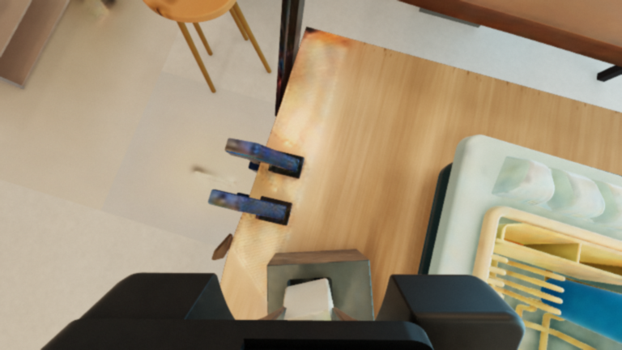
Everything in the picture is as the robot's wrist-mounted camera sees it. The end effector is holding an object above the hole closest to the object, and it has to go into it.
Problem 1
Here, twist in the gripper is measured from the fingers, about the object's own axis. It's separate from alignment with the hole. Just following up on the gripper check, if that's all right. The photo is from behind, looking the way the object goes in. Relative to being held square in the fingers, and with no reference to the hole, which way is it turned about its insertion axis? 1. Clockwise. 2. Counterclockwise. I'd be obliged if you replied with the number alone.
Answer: 2

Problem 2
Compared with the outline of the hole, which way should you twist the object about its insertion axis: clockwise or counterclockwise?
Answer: Twist it clockwise.

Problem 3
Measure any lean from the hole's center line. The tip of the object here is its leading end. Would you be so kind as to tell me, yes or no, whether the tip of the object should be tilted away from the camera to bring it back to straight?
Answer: No

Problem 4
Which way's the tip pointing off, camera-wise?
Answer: Away from the camera.
